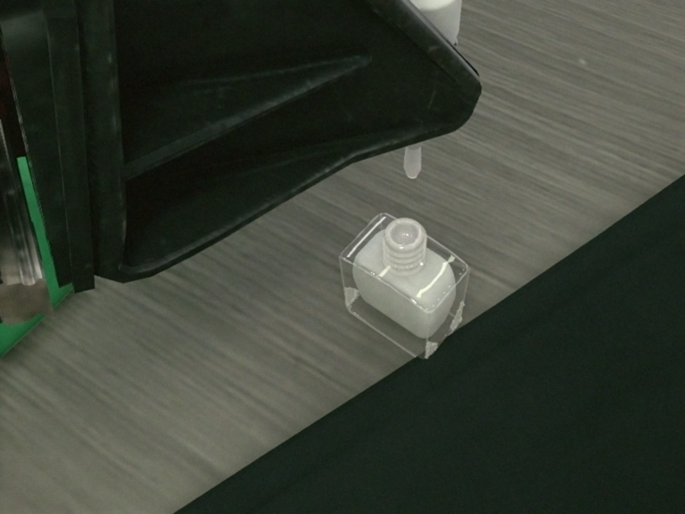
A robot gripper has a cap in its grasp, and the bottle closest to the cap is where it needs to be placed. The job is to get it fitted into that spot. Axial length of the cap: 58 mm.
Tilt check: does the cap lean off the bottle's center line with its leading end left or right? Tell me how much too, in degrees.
left, 1°

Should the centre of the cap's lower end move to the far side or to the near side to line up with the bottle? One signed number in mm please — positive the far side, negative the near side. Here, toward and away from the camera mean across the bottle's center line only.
-4.4

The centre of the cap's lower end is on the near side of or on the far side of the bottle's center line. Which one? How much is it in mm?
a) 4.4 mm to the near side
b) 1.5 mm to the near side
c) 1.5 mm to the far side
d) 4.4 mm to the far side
d

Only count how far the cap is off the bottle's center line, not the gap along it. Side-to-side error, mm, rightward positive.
1.5 mm
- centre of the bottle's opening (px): x=404, y=232
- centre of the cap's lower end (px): x=412, y=175
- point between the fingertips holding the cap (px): x=453, y=7
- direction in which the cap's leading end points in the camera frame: [0.04, 0.55, 0.84]
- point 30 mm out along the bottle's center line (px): x=406, y=157
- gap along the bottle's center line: 18.3 mm
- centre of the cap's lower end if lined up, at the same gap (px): x=405, y=189
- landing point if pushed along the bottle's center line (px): x=410, y=219
